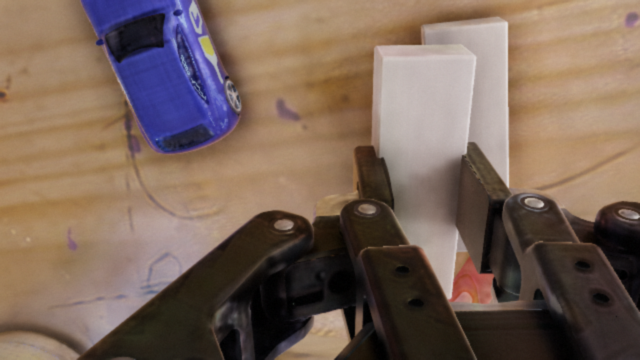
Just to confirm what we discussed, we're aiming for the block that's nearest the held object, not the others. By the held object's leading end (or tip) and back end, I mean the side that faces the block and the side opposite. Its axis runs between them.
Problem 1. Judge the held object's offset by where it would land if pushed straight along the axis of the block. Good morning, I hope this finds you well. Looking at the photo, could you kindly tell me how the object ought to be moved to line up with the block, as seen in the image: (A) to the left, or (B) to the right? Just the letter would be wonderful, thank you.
B
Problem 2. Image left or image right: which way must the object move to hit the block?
Image right
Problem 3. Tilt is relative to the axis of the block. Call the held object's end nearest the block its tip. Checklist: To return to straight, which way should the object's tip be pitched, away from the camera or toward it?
The tip should be pitched 5.8° away from the camera.
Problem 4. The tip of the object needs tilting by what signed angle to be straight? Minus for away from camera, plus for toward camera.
-5.8°
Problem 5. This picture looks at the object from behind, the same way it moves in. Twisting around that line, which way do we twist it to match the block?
Counterclockwise.
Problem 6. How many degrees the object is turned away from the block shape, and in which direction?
6.4° clockwise
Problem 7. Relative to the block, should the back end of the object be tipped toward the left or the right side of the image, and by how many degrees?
Toward the left side, 6.9 degrees
